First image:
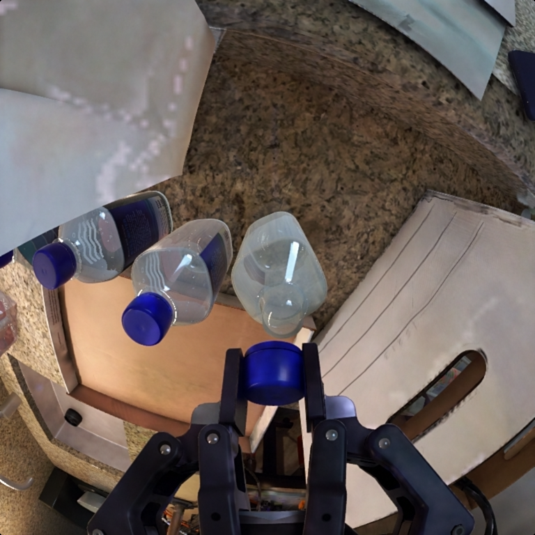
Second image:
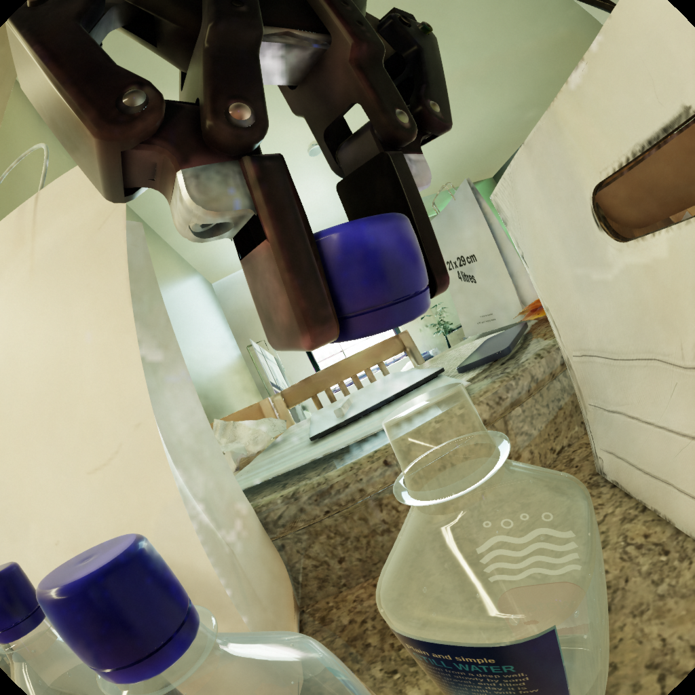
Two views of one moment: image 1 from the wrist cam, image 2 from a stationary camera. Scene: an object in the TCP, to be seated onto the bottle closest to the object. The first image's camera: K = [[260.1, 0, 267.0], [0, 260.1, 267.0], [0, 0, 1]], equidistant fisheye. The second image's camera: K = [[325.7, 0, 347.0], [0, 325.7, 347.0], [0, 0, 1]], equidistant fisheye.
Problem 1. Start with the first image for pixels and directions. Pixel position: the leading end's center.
(273, 355)
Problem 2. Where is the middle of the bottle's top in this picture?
(283, 322)
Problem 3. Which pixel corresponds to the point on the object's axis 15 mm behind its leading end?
(274, 383)
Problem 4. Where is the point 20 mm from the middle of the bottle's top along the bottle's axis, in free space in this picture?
(284, 344)
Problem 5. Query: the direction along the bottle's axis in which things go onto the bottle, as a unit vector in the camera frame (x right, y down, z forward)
[0.01, -0.36, 0.93]
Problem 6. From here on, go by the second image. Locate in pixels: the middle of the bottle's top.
(421, 403)
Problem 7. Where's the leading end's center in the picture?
(371, 321)
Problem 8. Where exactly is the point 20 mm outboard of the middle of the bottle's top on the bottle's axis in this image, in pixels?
(386, 332)
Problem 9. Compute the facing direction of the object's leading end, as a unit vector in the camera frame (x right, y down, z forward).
[0.29, 0.92, 0.25]
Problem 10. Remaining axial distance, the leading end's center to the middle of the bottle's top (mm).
23.5 mm
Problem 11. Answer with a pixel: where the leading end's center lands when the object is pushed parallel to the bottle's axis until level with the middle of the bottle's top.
(416, 412)
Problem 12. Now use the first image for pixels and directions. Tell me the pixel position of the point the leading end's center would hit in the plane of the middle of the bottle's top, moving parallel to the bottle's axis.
(273, 328)
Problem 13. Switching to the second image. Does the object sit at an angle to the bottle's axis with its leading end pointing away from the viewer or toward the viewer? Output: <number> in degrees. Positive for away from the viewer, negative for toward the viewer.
16
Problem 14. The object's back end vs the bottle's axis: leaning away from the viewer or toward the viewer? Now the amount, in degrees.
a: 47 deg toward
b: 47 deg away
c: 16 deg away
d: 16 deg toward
d
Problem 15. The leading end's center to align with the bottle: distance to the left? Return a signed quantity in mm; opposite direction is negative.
-2.1
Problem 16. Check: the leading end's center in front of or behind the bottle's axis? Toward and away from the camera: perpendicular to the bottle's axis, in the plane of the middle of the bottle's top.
in front
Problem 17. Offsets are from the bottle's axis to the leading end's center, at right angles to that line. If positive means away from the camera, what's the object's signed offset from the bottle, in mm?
-6.4 mm
